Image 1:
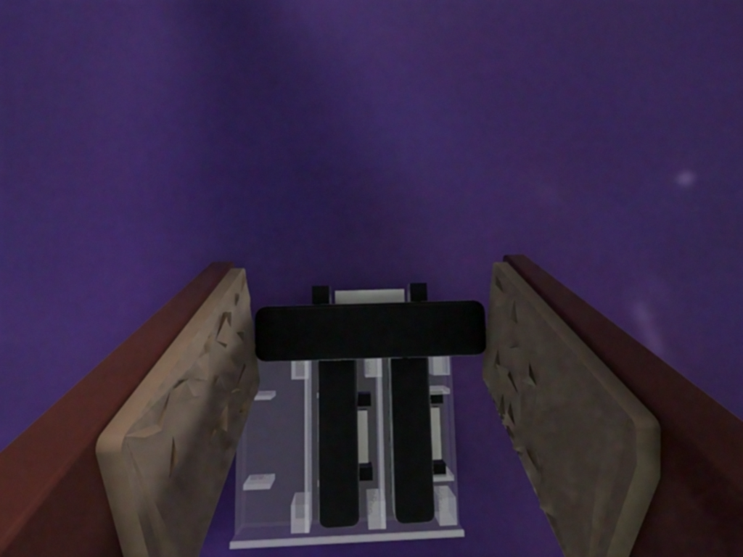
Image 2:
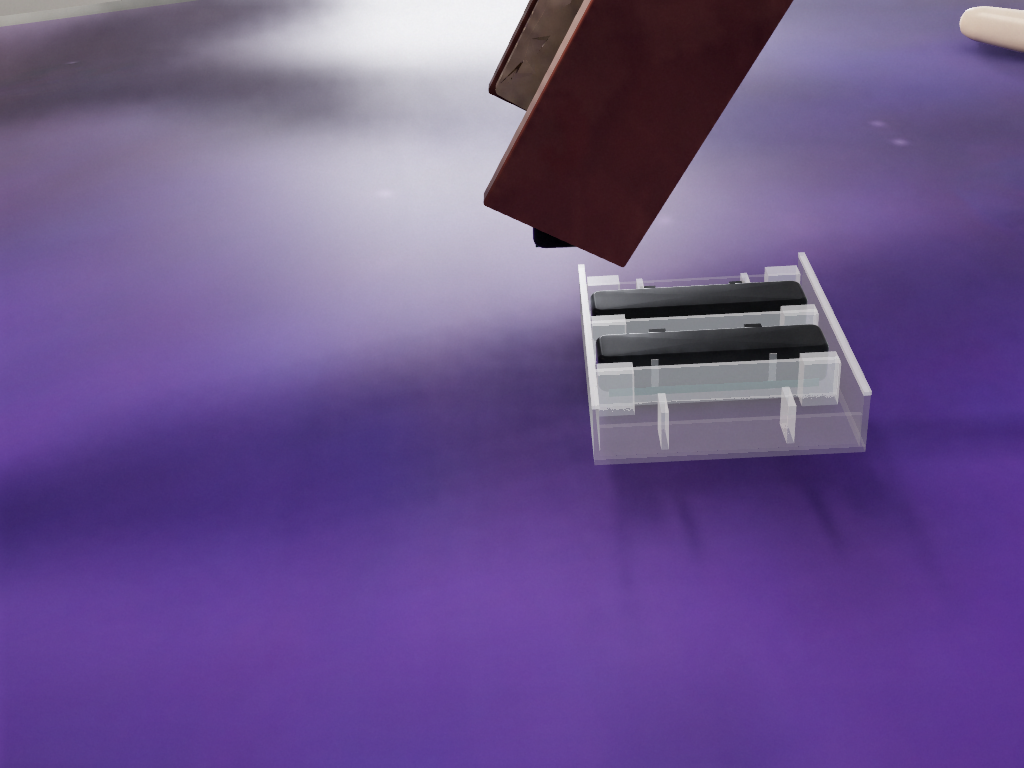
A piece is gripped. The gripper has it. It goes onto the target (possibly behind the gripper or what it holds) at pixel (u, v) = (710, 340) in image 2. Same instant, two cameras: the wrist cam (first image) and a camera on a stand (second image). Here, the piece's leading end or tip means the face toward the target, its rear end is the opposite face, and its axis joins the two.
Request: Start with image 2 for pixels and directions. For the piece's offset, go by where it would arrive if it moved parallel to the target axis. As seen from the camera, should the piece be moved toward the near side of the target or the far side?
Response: near
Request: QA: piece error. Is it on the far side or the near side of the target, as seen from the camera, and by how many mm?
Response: Far side, 4.7 mm
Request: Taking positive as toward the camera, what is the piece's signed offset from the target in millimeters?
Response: -4.7 mm
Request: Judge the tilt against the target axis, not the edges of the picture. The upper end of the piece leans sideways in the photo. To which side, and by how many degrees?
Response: Right, 2°
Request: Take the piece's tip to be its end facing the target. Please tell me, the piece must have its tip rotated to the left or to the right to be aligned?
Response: To the right.
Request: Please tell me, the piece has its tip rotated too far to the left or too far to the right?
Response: Too far to the left.
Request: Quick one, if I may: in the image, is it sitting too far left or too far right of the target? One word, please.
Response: left
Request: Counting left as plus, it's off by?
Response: 26.8 mm
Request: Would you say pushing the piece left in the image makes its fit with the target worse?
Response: Yes
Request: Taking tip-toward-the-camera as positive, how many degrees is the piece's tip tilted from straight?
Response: -3 degrees
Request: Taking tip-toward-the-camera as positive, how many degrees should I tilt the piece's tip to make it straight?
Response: 3 degrees
